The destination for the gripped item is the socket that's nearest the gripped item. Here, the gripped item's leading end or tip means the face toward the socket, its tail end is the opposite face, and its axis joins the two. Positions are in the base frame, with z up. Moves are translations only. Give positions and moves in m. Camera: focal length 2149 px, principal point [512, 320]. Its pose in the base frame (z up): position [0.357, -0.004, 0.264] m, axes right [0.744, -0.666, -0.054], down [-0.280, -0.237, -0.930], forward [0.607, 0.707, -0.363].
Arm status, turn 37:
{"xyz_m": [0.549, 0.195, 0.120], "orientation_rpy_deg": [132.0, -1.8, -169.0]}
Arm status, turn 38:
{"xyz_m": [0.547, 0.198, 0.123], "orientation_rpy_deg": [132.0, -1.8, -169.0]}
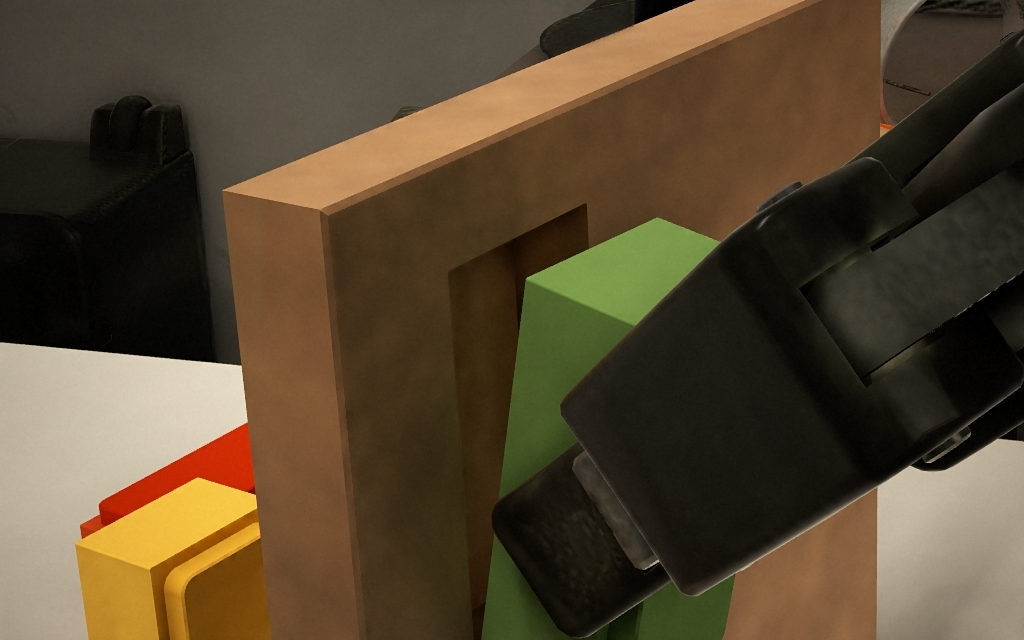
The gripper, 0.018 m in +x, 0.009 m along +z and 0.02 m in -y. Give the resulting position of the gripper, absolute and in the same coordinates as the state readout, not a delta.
[0.565, 0.178, 0.132]
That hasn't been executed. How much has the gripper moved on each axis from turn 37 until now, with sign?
[-0.002, 0.003, 0.003]
